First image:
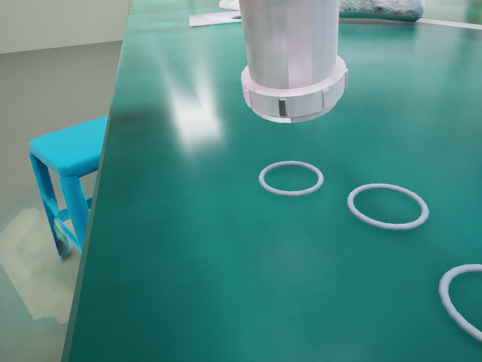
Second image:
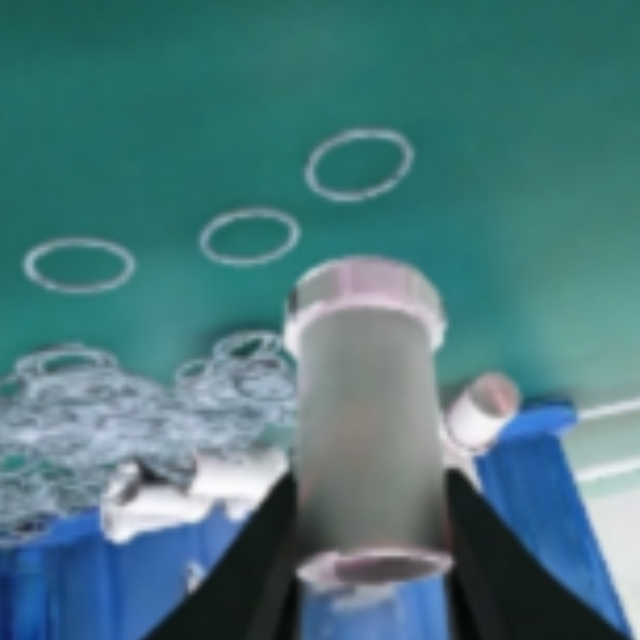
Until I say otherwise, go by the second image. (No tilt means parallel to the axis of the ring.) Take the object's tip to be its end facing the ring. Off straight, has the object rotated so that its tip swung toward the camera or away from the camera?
Away from the camera
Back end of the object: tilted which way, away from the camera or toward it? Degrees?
Toward the camera, 9.6°
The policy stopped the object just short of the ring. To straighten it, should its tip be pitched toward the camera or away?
Its tip should be pitched toward the camera.
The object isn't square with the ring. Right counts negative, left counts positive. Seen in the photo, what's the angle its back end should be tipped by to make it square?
-8.8°
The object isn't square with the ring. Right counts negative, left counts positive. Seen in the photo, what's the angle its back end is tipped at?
8.8°
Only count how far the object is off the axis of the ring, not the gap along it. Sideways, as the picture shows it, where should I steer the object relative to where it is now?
Further right
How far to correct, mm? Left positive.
-5.8 mm
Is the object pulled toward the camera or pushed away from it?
pulled
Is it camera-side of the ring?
Yes.
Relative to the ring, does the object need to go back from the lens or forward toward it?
Back from the lens, 3.0 mm.
